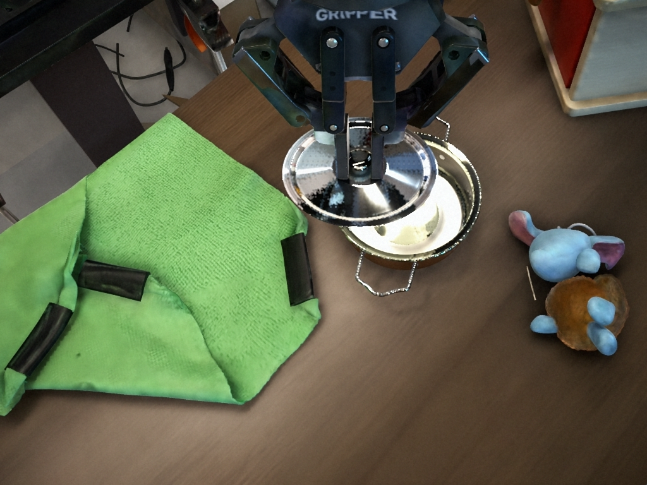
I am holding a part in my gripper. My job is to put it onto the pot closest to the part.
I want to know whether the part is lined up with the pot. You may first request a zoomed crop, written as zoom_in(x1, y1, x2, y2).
zoom_in(140, 10, 500, 370)
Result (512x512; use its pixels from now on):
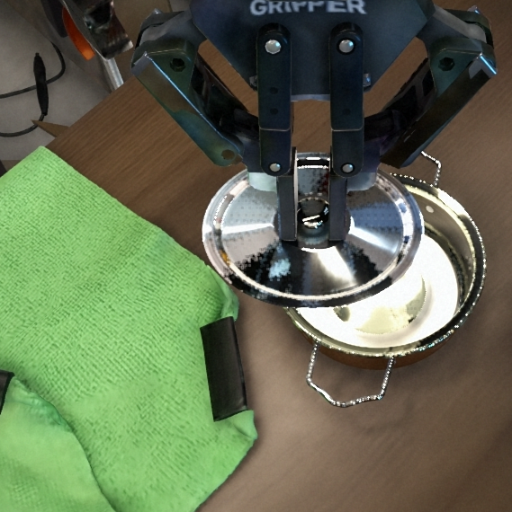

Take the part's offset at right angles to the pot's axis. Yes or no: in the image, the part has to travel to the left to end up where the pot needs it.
No

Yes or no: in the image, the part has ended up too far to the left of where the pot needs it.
Yes

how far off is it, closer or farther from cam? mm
farther, 3.2 mm

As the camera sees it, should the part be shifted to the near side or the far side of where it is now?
the near side

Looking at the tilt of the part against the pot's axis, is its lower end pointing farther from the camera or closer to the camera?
Closer

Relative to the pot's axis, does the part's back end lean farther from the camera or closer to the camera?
Farther

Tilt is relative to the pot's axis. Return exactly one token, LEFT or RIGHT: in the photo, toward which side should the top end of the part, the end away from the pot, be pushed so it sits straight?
LEFT

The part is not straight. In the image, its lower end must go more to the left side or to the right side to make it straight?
right
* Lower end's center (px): (312, 228)
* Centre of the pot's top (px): (377, 260)
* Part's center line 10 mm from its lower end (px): (312, 212)
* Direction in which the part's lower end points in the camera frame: [0.04, 0.62, 0.78]
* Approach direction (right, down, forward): [0.10, 0.44, 0.89]
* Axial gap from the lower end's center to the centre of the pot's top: 25.0 mm
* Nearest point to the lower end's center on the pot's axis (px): (378, 231)
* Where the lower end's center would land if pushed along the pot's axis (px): (315, 256)
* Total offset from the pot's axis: 29.3 mm
